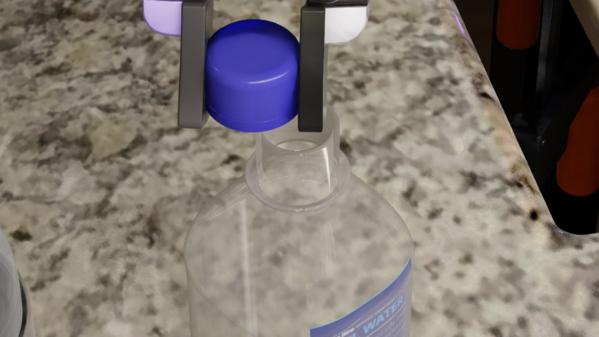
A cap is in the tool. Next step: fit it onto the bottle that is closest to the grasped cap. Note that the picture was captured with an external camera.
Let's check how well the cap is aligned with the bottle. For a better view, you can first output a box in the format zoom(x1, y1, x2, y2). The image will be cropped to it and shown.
zoom(100, 0, 370, 270)
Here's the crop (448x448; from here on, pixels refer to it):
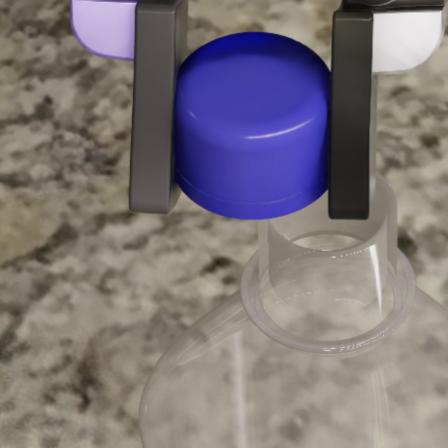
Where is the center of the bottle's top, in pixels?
[327, 206]
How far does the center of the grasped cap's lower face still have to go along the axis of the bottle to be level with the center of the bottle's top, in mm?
9.8 mm
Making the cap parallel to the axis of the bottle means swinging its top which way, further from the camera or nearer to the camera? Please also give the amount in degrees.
0 deg
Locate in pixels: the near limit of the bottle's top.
[328, 258]
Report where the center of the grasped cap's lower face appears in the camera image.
[255, 161]
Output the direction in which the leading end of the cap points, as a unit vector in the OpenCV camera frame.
[0.01, 0.69, 0.73]
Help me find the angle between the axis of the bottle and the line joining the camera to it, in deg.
45
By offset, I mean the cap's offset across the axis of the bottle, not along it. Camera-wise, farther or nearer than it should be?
Farther
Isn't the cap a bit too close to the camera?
No
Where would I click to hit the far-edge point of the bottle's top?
[325, 156]
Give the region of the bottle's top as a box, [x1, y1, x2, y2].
[256, 157, 397, 257]
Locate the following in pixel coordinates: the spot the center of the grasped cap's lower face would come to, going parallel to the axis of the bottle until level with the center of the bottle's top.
[256, 199]
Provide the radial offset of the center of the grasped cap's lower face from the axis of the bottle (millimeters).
12.8
